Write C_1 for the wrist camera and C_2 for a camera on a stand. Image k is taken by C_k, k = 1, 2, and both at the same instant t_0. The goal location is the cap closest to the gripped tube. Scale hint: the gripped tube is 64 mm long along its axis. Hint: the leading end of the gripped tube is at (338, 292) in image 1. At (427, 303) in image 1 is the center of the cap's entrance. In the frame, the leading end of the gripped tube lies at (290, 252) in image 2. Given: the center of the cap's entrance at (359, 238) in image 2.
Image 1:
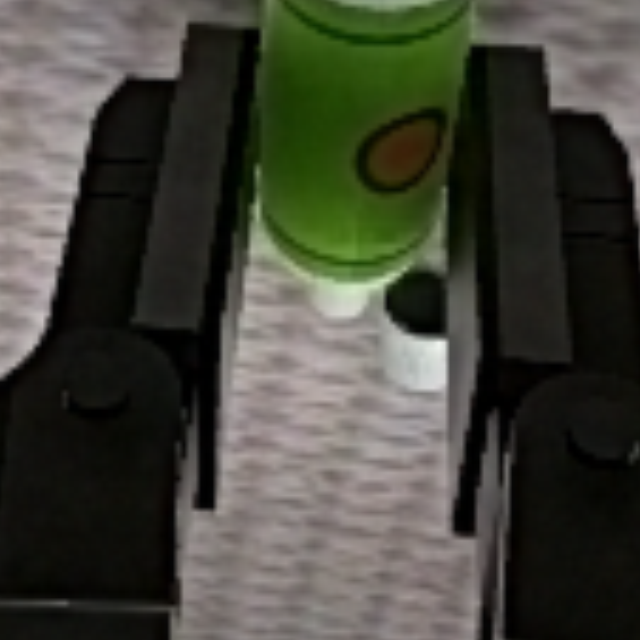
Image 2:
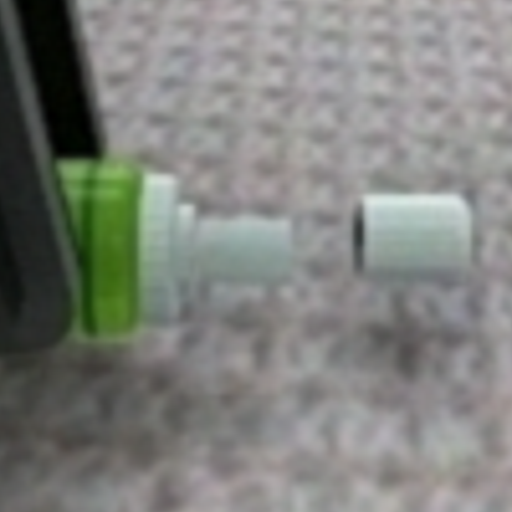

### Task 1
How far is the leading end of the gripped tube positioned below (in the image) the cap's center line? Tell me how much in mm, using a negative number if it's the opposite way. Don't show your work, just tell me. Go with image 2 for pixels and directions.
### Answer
+2

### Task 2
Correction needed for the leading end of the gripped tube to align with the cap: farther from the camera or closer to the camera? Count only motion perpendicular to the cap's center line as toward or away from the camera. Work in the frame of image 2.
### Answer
farther

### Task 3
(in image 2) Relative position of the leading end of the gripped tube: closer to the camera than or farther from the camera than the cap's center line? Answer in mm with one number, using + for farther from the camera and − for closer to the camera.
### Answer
-11

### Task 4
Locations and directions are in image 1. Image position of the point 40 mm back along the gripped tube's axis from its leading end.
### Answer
(364, 44)

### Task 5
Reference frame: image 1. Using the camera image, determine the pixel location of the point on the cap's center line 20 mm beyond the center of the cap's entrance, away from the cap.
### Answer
(444, 196)

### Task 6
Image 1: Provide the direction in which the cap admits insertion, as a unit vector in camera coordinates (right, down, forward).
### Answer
[0.04, 0.68, 0.74]

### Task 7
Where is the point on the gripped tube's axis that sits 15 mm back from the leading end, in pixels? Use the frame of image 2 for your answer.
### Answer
(136, 251)

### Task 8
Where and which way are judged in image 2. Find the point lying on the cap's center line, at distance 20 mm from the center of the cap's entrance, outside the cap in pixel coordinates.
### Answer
(169, 236)

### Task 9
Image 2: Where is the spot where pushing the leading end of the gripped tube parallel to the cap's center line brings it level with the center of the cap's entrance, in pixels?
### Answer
(369, 253)

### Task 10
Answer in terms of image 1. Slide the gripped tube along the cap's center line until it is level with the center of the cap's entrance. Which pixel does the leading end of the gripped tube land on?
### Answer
(334, 331)
